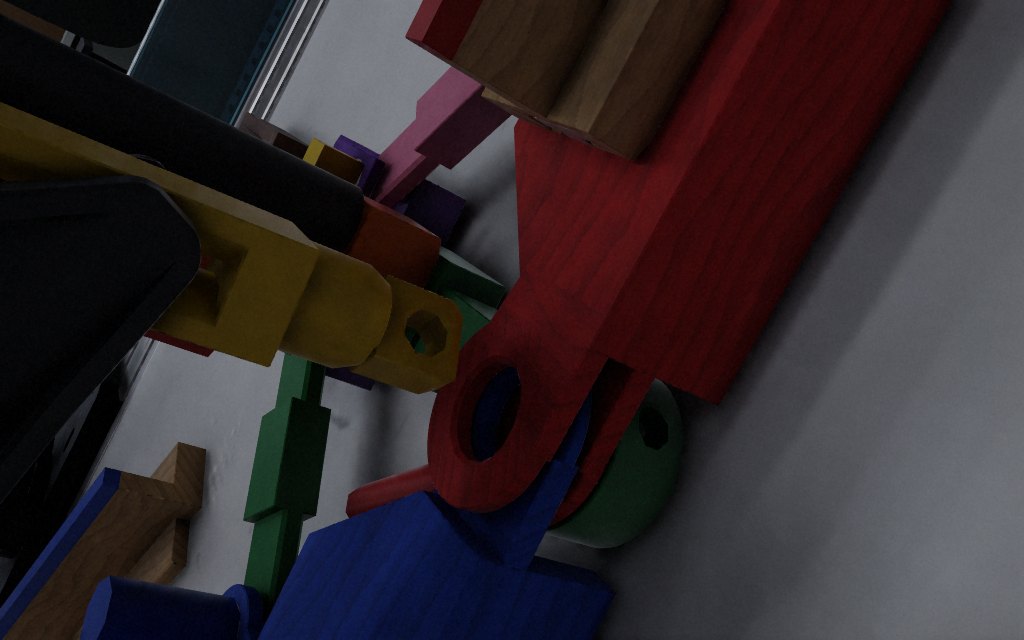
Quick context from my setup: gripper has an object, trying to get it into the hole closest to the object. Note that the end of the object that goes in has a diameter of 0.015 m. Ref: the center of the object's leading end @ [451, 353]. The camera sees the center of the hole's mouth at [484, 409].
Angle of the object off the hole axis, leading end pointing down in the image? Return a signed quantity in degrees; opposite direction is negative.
-1

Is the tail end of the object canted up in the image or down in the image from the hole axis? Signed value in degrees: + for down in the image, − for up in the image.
1

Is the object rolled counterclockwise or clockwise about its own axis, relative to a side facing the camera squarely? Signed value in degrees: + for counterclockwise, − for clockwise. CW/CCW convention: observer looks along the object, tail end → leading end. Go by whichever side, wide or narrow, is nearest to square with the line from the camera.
27

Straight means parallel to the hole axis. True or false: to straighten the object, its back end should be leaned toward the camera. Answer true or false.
true

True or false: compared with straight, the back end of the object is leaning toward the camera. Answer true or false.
false

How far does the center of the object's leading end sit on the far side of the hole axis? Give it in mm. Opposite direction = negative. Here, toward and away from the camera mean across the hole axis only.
1.1

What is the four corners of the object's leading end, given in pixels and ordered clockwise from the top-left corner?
[444, 325], [467, 311], [458, 382], [435, 394]

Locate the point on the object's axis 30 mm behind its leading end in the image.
[290, 293]

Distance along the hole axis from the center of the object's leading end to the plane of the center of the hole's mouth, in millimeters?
9.8 mm

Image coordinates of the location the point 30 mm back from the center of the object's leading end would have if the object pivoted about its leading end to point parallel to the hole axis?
[295, 291]

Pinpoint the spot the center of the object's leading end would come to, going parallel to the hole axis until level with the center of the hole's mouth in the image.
[495, 370]

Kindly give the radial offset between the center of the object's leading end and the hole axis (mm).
7.2 mm
